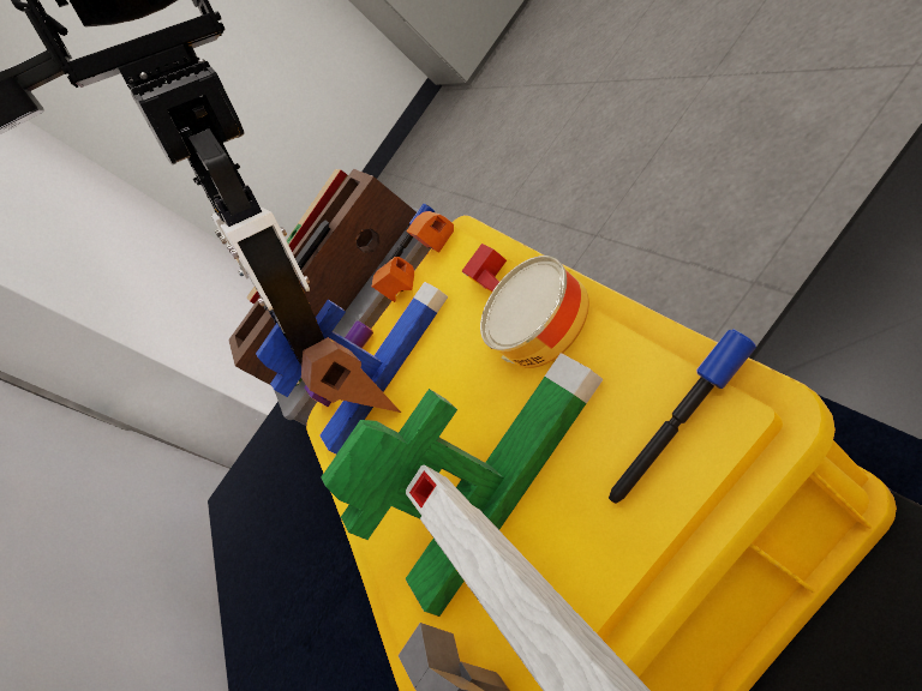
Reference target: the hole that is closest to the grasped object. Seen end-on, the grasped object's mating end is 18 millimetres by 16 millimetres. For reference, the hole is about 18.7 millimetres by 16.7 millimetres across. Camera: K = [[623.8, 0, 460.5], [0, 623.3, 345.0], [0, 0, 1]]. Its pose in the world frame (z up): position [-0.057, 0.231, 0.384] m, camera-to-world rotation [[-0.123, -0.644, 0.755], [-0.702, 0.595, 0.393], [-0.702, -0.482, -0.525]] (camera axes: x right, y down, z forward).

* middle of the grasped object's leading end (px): (423, 482)
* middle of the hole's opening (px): (335, 376)
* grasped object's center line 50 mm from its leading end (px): (457, 523)
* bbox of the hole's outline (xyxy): [320, 361, 351, 390]
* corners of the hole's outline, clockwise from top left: (334, 361), (351, 371), (337, 390), (320, 381)
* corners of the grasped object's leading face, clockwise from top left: (421, 463), (441, 475), (425, 499), (405, 488)
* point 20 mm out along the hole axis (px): (343, 384)
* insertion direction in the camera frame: [-0.44, -0.29, 0.85]
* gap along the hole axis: 174.4 mm
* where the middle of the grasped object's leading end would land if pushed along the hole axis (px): (336, 375)

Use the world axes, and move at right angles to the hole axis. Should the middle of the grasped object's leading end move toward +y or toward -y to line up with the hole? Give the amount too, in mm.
+y, 0.4 mm

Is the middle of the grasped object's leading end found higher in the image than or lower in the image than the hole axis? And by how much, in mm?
higher, 0.2 mm

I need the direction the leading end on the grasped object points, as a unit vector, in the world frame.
[0.85, 0.51, -0.12]

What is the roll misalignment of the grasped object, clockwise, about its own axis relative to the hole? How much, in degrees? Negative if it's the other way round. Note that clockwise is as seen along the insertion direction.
1

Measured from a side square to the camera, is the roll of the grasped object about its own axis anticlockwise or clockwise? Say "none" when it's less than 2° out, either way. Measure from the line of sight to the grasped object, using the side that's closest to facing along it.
anticlockwise

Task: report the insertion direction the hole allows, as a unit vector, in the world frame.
[0.88, 0.47, 0.00]

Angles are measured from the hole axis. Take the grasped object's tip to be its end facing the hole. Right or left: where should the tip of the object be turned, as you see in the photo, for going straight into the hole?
left

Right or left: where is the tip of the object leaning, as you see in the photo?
right

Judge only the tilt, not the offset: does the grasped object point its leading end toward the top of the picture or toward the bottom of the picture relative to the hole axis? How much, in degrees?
down, 7°

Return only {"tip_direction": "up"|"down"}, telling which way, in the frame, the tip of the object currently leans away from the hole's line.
{"tip_direction": "down"}

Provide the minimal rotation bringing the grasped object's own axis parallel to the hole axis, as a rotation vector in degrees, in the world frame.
[3, -6, -3]
